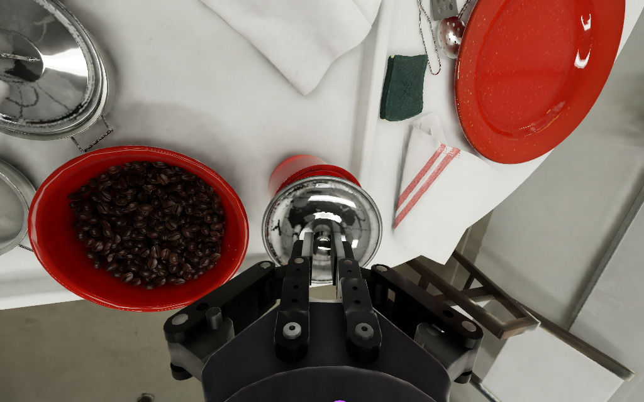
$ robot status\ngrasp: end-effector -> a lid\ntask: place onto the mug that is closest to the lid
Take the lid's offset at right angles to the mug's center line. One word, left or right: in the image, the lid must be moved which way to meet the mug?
right

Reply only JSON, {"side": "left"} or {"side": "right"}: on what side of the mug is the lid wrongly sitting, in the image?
{"side": "left"}

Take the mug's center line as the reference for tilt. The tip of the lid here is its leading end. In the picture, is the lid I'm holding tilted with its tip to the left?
No

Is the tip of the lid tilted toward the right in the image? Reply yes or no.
yes

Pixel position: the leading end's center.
[322, 232]

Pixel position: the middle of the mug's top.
[321, 214]

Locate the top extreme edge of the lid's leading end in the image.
[322, 174]

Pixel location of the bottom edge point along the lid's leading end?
[322, 282]

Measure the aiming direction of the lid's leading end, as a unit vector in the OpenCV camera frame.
[-0.01, -0.35, 0.94]

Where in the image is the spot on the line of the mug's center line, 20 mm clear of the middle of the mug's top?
[327, 224]

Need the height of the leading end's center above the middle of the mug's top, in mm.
34 mm

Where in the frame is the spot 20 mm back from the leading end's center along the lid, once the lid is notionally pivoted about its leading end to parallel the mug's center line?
[330, 245]

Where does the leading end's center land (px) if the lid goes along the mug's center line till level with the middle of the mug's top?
[311, 215]
